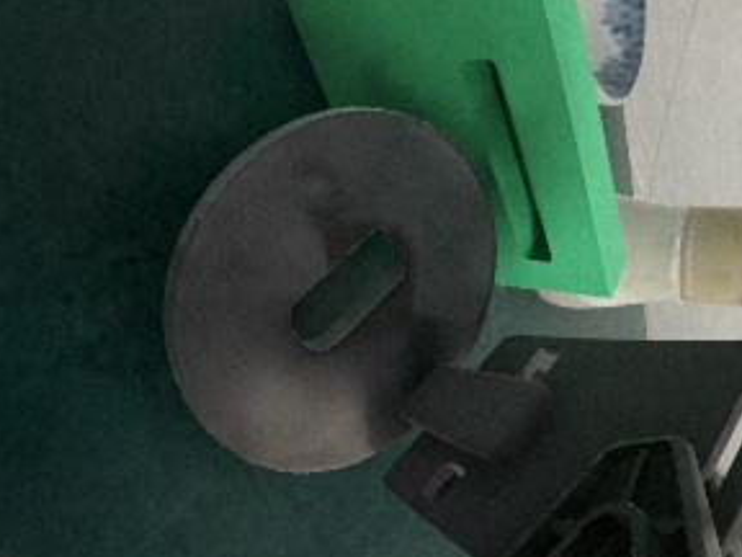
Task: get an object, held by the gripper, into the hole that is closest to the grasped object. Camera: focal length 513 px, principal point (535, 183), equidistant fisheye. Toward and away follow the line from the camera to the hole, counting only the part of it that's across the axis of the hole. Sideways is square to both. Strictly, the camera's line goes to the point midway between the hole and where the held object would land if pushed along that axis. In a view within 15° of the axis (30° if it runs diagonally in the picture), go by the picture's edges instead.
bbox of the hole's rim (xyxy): [457, 58, 554, 262]
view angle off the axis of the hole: 44°
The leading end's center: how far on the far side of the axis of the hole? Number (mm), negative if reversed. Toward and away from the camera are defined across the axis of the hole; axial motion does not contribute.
8.1
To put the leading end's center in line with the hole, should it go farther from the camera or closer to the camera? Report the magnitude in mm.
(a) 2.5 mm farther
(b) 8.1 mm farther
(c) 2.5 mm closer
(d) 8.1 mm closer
d
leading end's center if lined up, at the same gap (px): (505, 180)
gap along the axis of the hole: 3.3 mm
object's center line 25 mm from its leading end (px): (414, 251)
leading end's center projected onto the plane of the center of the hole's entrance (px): (485, 181)
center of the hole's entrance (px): (510, 172)
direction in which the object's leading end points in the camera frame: [0.57, -0.58, 0.58]
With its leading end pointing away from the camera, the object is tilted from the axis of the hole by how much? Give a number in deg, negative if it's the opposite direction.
-11
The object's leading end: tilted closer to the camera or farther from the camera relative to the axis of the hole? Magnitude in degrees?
11° closer
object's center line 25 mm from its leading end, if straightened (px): (432, 254)
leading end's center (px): (480, 189)
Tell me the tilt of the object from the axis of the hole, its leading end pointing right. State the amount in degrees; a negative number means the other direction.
9
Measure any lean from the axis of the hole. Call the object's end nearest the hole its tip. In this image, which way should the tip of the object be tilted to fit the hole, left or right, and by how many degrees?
Left, 9 degrees
